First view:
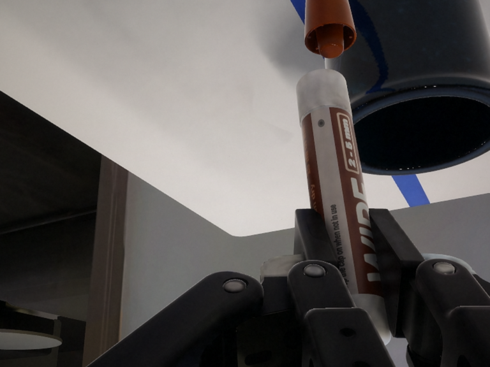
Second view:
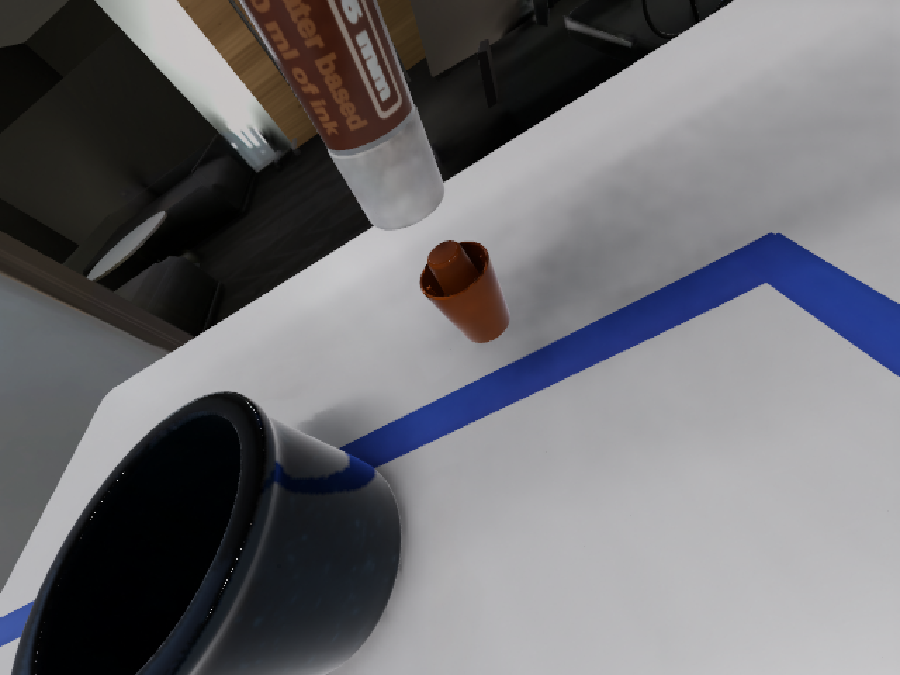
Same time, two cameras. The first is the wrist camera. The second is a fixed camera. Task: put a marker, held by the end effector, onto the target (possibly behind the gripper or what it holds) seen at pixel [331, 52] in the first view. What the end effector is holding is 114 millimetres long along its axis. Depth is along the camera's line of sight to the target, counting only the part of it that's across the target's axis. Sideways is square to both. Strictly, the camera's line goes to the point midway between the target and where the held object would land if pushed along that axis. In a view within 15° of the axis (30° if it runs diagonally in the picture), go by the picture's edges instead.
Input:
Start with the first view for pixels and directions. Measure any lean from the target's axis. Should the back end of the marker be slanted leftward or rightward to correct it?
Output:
It should be slanted leftward.
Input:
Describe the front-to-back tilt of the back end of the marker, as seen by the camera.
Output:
Leaning toward the camera
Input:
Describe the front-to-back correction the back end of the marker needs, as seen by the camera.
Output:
Leaning away from the camera
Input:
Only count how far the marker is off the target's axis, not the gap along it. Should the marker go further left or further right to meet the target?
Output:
right
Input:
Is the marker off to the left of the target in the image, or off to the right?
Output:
It's off to the left.
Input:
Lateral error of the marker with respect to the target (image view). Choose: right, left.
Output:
Left
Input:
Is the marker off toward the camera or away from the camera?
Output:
away from the camera
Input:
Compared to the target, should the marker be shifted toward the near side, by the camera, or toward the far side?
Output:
Toward the near side, 2.8 mm.
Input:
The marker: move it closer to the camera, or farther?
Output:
Closer
